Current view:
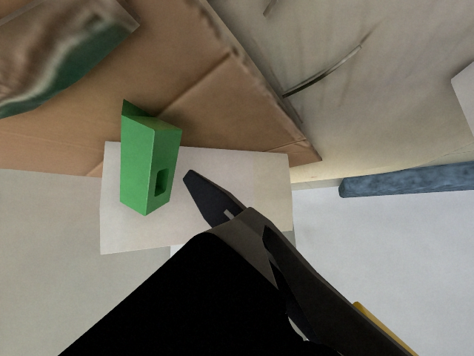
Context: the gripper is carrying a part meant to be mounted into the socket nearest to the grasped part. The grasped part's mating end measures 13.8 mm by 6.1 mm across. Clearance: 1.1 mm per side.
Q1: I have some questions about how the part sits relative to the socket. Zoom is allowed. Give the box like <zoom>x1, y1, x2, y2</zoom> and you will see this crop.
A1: <zoom>110, 130, 260, 280</zoom>
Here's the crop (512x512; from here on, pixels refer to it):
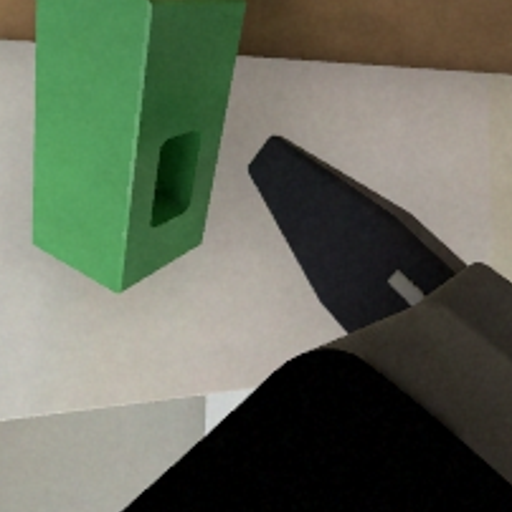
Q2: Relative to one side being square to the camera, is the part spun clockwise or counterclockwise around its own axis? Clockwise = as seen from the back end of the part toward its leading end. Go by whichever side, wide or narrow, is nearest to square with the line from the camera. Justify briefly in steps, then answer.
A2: Across its leading end, its midline runs from (247, 170) to (276, 131)
Square to the camera, that would run from (241, 168) to (281, 133)
So it's rolled about 24° counterclockwise
So: Counterclockwise
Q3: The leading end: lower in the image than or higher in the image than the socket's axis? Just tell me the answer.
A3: Higher
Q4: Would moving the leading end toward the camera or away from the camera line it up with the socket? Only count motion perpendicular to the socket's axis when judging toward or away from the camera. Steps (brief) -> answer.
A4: Leading end at (261, 150), socket at (176, 178)
Gap along the axis ≈ 6.6 mm
Pushed straight in, it lands at (229, 135)
Its miss has a component of 22.7 px away from the camera
Scale that way ≈ 3.43 px/mm
Offset = 22.7 / 3.43 = 6.6 mm
So: Toward
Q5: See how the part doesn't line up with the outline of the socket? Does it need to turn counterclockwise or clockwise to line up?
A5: counterclockwise
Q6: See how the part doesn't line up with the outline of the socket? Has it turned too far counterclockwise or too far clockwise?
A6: clockwise
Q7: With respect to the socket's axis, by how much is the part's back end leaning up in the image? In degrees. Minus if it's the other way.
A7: -17
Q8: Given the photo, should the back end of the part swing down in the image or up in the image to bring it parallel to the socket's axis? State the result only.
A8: Up
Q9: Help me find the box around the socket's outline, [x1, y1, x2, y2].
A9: [149, 127, 202, 230]
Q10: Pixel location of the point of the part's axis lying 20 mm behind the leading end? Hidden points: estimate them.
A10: (340, 230)
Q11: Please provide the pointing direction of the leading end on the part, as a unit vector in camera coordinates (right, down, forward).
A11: [-0.72, -0.65, 0.26]
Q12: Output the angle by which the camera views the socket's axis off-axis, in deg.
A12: 57
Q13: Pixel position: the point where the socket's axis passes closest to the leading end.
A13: (210, 196)
